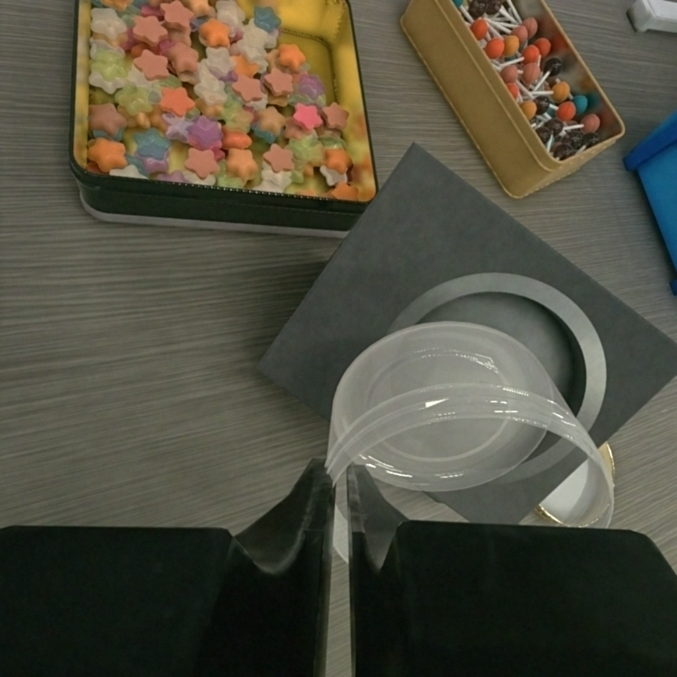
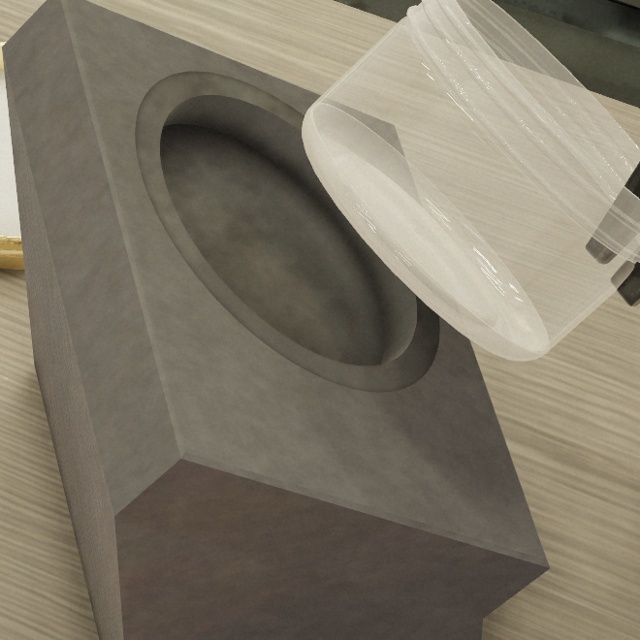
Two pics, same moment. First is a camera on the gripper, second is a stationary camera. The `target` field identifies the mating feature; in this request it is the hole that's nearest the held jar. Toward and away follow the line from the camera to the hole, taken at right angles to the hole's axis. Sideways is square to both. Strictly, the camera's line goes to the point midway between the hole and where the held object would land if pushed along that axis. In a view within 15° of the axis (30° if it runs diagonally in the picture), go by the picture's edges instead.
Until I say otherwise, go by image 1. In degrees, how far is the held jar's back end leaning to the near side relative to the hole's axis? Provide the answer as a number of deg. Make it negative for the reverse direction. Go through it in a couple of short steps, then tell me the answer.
If it were straight, the held jar would be seen about 24° from end-on
It's seen about 41° from end-on
Its back end leans 41 - 24 = 17° to the far side, so its leading end points to the near side
=> -17
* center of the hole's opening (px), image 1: [485, 385]
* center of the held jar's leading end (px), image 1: [437, 406]
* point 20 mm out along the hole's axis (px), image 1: [495, 404]
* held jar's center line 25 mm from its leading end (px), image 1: [447, 453]
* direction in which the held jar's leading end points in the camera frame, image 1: [0.06, -0.51, 0.86]
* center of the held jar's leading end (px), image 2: [409, 245]
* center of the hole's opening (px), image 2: [291, 227]
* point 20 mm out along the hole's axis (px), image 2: [343, 179]
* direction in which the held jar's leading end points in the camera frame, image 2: [-0.68, 0.67, 0.28]
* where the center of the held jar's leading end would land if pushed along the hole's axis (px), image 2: [349, 297]
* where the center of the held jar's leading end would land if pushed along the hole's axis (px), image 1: [432, 386]
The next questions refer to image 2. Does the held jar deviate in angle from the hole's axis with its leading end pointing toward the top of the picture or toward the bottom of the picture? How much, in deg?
1° down
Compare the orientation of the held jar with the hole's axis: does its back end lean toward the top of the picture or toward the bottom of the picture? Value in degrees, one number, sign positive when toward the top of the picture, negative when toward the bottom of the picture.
1
